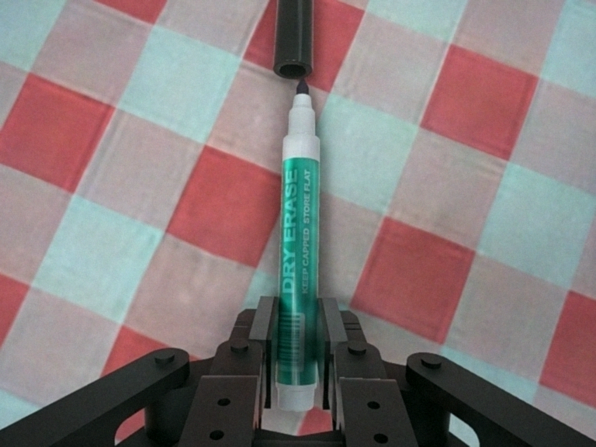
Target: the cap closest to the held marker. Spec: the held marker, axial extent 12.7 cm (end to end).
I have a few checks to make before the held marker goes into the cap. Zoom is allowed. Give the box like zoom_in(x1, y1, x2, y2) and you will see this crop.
zoom_in(260, 50, 360, 150)
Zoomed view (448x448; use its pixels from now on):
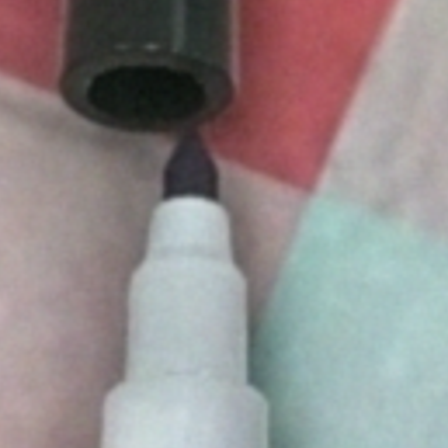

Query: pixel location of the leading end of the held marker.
(191, 131)

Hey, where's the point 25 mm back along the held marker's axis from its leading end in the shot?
(186, 388)

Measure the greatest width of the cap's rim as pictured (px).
119 px

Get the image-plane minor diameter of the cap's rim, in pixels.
57 px

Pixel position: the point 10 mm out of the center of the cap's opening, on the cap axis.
(142, 199)

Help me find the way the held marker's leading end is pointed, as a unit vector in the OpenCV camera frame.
[0.02, -0.99, 0.17]

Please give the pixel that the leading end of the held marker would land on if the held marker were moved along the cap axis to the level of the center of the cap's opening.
(192, 104)

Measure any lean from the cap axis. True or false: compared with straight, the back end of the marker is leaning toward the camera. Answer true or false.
true

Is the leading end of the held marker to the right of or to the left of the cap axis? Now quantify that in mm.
Right, 4.3 mm

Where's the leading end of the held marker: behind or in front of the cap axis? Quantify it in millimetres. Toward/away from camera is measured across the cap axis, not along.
Behind, 1.5 mm
